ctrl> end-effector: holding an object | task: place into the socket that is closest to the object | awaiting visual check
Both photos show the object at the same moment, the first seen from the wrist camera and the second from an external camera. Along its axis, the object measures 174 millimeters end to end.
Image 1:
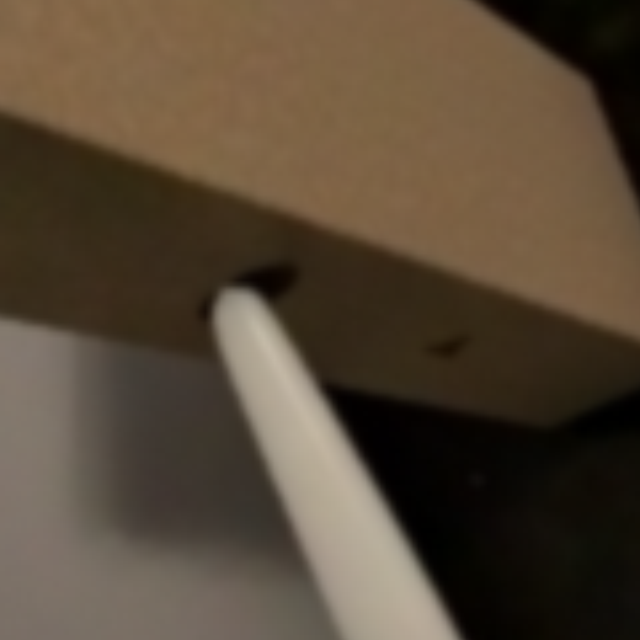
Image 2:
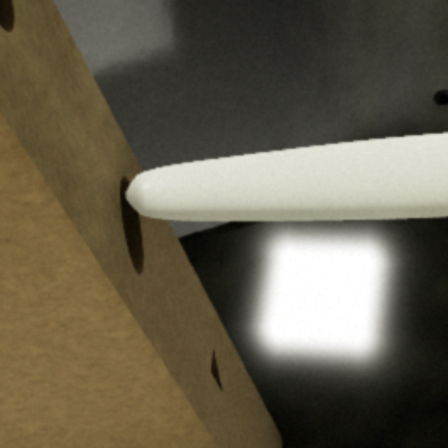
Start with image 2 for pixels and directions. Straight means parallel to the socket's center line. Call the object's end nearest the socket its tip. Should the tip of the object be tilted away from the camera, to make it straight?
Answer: Yes
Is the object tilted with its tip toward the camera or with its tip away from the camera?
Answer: It's tilted 17° with its tip toward the camera.
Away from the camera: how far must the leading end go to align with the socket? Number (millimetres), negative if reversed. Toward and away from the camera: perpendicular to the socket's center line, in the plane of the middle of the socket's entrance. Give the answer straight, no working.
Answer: 3.2
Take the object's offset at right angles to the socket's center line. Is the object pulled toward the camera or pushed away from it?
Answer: pulled
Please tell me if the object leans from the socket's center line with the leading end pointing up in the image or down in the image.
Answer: up
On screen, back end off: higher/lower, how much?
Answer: Lower, 9°
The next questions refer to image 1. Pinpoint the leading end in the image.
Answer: (226, 290)
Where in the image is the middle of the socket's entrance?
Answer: (249, 293)
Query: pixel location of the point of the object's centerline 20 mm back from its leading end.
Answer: (311, 461)
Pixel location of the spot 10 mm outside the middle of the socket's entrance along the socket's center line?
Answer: (267, 377)
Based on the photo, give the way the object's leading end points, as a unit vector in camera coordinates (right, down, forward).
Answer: [-0.46, -0.86, 0.21]
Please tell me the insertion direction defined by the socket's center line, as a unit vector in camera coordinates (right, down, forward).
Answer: [-0.25, -0.85, 0.46]
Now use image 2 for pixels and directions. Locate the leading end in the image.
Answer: (126, 195)
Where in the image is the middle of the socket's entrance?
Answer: (131, 224)
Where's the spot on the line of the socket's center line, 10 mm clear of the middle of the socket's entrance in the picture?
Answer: (206, 207)
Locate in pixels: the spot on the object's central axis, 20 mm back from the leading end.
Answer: (281, 185)
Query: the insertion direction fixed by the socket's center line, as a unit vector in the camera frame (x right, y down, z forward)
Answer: [-0.97, 0.21, 0.13]
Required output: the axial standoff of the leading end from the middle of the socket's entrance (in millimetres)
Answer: 1.0
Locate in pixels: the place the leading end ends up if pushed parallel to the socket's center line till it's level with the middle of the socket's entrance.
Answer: (119, 197)
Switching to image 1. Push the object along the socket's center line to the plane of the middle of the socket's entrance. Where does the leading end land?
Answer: (224, 281)
